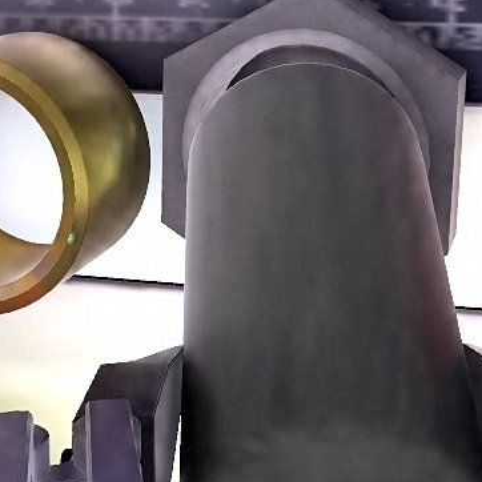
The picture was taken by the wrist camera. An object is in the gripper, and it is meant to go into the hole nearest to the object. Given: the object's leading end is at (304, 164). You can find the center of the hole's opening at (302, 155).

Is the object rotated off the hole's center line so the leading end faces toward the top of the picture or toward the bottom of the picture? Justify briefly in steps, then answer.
Leading end at (304, 164)
50 mm back along its center line: (314, 274)
If it were straight, that would be at (251, 213)
The difference has a component of 61.5 px toward the bottom of the picture
At about 4.27 px/mm, that's 61.5 / 4.27 = 14.4 mm
Its back end leans asin(14.4 / 50) = 17° that way, so its leading end points toward the top of the picture
=> up

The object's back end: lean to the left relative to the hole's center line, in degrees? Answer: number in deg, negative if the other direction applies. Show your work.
Leading end at (304, 164)
50 mm back along its center line: (314, 274)
If it were straight, that would be at (251, 213)
The difference has a component of 58.8 px to the right
At about 4.3 px/mm, that's 58.8 / 4.3 = 13.7 mm
Its back end leans asin(13.7 / 50) = 16° that way, so its leading end points to the left
=> -16

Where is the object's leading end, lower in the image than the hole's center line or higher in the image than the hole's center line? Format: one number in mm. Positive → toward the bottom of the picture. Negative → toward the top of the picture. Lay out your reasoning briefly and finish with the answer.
Leading end at (304, 164), hole at (302, 155)
Gap along the axis ≈ 14.0 mm
Pushed straight in, it lands at (316, 153)
Its miss has a component of 2.9 px toward the top of the picture
Scale that way ≈ 3.5 px/mm
Offset = 2.9 / 3.5 = 0.8 mm
=> -0.8

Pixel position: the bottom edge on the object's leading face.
(301, 259)

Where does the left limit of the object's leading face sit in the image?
(189, 173)

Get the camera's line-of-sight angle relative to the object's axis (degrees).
30 degrees

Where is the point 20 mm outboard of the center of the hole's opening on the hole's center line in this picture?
(283, 171)

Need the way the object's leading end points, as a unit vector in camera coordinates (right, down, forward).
[-0.01, -0.45, 0.89]

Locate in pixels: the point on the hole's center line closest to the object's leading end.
(289, 166)

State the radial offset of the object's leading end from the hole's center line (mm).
4.1 mm
